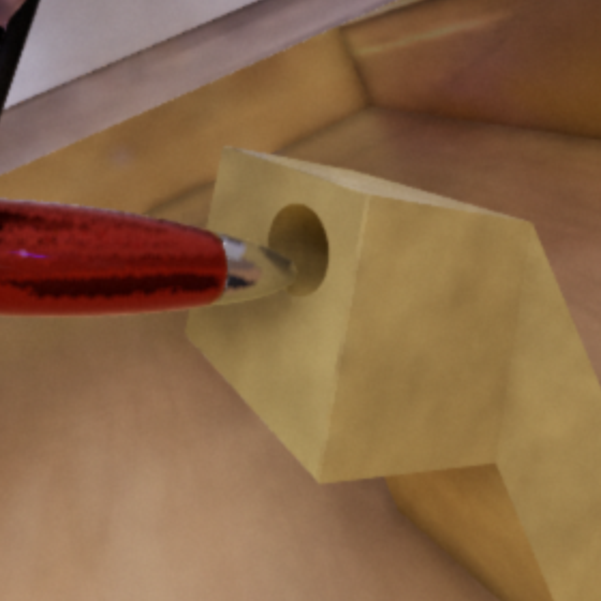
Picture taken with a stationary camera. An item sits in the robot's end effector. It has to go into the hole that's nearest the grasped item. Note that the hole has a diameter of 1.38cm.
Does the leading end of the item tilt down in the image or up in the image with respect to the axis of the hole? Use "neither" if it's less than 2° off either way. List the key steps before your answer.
Leading end at (289, 271)
30 mm back along its center line: (112, 261)
If it were straight, that would be at (111, 255)
The difference has a component of 5.5 px down in the image
At about 8.23 px/mm, that's 5.5 / 8.23 = 0.7 mm
Its tail end leans asin(0.7 / 30) = 1° that way, so its leading end points up in the image
Final answer: neither
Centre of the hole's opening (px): (296, 248)
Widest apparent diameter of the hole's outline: 94 px
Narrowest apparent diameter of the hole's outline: 61 px
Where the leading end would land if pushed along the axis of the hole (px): (295, 271)
